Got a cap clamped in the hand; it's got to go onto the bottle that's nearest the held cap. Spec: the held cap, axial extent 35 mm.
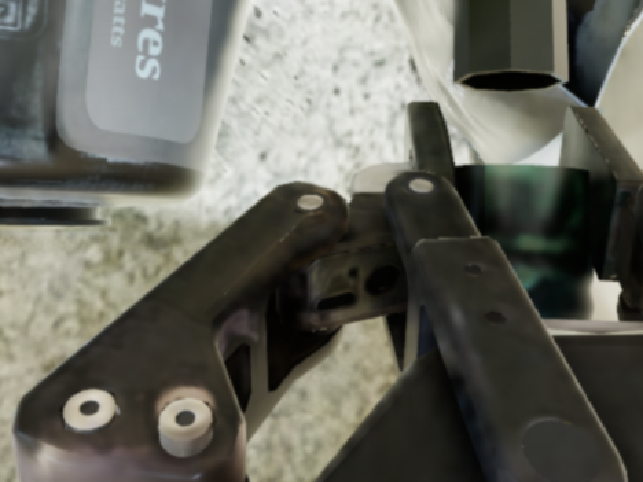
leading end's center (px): (512, 171)
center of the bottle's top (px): (510, 81)
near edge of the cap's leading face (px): (512, 163)
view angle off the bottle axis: 78.0°
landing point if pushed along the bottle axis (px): (510, 71)

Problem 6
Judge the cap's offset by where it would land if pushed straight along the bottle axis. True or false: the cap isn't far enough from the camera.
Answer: True

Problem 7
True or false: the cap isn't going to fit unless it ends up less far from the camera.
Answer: False

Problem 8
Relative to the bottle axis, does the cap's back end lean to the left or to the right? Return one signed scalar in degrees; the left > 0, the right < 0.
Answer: 0.3
